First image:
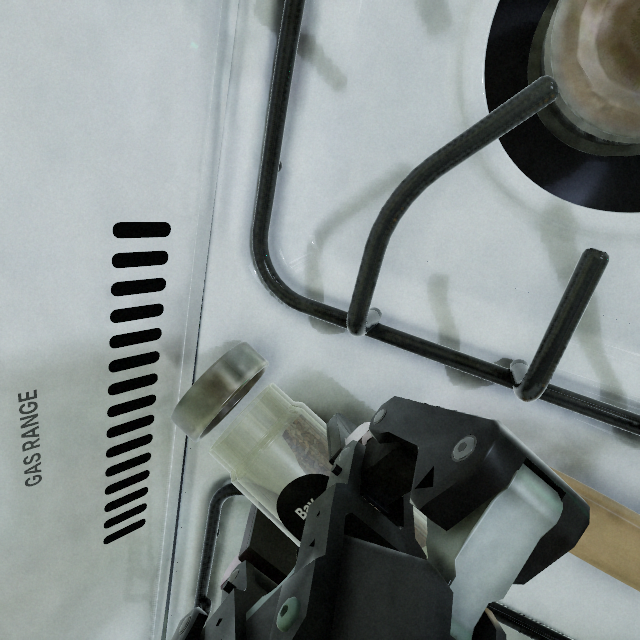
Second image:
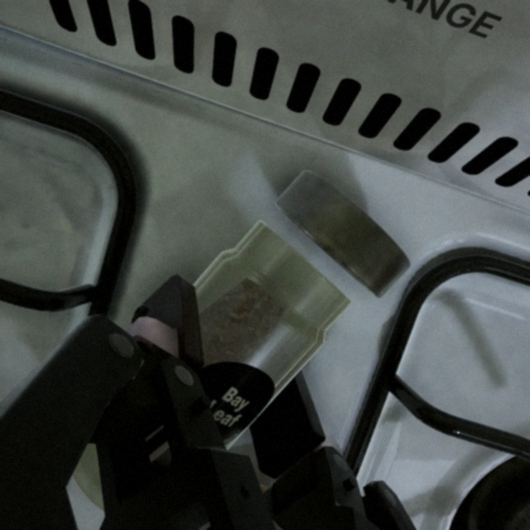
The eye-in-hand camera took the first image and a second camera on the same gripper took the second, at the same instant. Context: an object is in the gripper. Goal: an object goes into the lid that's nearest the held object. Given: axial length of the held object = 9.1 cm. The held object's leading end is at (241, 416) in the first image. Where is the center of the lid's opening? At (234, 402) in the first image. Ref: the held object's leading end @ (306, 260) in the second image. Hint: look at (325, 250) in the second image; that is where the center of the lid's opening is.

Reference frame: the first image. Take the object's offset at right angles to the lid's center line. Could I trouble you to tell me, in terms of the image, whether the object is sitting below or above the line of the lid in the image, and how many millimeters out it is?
Below, 2.2 mm

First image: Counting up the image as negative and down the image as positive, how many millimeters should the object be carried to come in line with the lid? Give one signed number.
-2.2 mm

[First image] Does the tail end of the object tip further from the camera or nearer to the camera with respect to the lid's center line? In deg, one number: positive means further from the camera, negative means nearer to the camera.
-1

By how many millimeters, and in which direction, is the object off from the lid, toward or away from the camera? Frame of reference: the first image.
1.6 mm away from the camera

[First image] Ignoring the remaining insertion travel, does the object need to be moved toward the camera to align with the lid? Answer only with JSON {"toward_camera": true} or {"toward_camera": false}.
{"toward_camera": true}
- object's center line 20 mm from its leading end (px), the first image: (277, 449)
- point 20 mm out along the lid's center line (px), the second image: (282, 298)
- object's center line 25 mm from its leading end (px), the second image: (252, 319)
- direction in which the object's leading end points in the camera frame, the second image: [0.66, -0.75, -0.08]
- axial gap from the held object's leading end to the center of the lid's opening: 6.2 mm
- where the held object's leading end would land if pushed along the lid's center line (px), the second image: (319, 245)
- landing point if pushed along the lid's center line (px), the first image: (230, 406)
